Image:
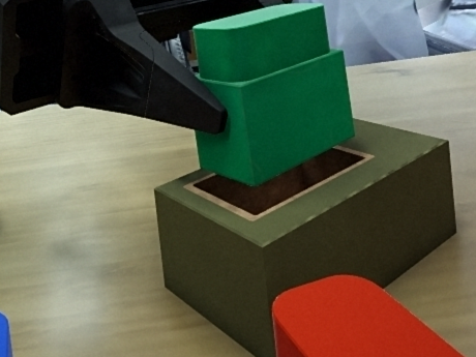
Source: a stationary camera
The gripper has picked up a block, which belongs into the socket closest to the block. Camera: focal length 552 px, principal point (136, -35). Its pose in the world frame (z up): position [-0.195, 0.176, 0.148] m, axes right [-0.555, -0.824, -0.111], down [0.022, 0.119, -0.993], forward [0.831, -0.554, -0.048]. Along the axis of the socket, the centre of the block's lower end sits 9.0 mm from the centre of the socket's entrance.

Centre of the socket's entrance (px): (280, 171)
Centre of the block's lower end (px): (279, 151)
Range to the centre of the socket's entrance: 25.7 cm
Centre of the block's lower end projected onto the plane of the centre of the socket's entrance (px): (281, 172)
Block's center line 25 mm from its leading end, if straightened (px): (273, 93)

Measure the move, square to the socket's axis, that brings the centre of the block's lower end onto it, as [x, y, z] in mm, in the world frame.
[0.7, -0.4, 0.0]

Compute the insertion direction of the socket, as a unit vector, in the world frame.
[0.00, 0.00, -1.00]

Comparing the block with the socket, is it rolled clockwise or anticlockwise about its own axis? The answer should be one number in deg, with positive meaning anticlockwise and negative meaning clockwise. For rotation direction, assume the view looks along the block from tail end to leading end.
0.8

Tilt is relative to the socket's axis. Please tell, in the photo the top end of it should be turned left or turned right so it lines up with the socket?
right

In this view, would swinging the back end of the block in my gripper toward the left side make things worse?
Yes

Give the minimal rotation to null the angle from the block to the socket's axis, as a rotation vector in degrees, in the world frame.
[1, -3, 0]

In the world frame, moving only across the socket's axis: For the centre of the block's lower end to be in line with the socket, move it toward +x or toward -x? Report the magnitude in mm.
0.7 mm +x

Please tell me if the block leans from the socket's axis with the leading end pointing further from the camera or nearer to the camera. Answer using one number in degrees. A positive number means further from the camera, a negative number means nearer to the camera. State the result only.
-1.5

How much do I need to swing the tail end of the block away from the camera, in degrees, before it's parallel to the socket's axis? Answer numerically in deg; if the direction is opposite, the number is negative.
-1.5
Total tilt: 2.7 deg
